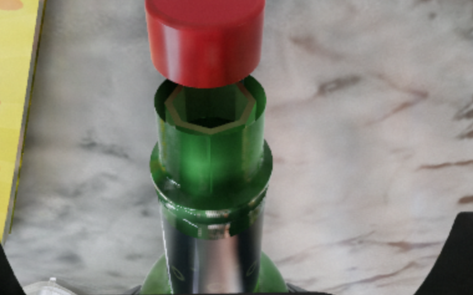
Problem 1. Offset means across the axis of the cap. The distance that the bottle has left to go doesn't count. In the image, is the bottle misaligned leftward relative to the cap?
No
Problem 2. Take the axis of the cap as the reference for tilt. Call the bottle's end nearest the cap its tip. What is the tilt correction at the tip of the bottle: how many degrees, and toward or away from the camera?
5.5° toward the camera
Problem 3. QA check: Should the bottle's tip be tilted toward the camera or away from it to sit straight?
The tip should be tilted 5.5° toward the camera.
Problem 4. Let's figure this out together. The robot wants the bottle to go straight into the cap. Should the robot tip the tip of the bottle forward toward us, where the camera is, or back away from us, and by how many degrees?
Forward toward us, 5.5 degrees.
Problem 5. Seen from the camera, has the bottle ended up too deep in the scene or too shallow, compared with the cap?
Too shallow
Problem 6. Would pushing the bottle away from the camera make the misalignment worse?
No
